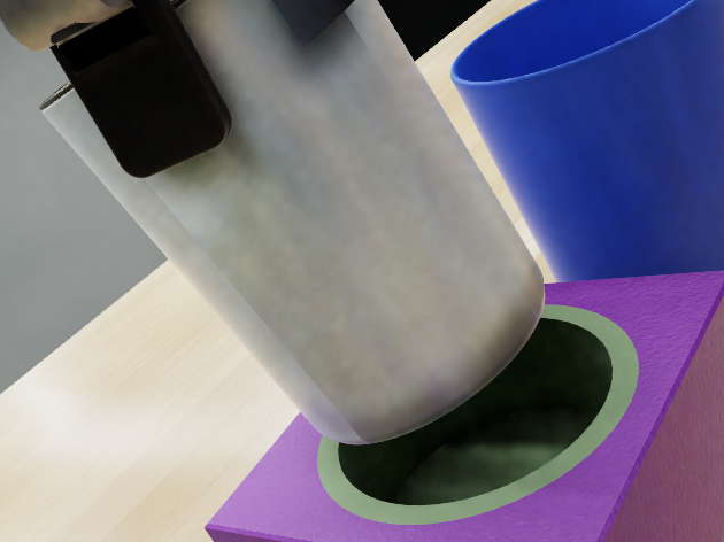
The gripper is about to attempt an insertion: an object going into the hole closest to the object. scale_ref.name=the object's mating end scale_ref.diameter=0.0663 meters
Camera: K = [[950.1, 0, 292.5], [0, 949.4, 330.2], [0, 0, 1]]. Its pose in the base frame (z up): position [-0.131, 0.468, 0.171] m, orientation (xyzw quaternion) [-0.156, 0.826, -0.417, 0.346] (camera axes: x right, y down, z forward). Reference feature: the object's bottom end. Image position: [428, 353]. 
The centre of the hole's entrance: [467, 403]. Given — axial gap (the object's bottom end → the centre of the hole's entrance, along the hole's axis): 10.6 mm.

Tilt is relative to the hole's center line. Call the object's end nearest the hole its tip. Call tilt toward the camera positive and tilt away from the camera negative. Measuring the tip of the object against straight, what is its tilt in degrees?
+3°

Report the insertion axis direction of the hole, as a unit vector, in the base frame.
[0.00, 0.00, -1.00]

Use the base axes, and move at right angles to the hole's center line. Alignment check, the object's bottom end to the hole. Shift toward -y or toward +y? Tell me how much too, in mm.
+y, 5.4 mm

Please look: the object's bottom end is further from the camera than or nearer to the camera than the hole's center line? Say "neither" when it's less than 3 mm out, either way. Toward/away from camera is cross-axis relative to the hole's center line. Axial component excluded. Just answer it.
Further

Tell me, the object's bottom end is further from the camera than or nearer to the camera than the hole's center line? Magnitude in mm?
Further, 10.3 mm

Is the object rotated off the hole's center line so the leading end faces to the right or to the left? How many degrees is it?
Right, 9°

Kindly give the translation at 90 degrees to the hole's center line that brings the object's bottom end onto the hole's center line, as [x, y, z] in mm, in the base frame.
[-9.4, 5.4, 0.0]

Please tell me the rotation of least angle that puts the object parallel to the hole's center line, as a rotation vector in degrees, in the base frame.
[4, -9, 0]
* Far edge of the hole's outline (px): [437, 340]
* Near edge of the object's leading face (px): [455, 414]
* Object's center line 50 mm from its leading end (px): [308, 189]
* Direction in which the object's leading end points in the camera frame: [0.58, 0.74, 0.34]
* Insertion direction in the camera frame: [0.44, 0.80, 0.41]
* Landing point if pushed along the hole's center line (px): [445, 387]
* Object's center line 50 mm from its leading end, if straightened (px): [341, 173]
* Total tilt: 10°
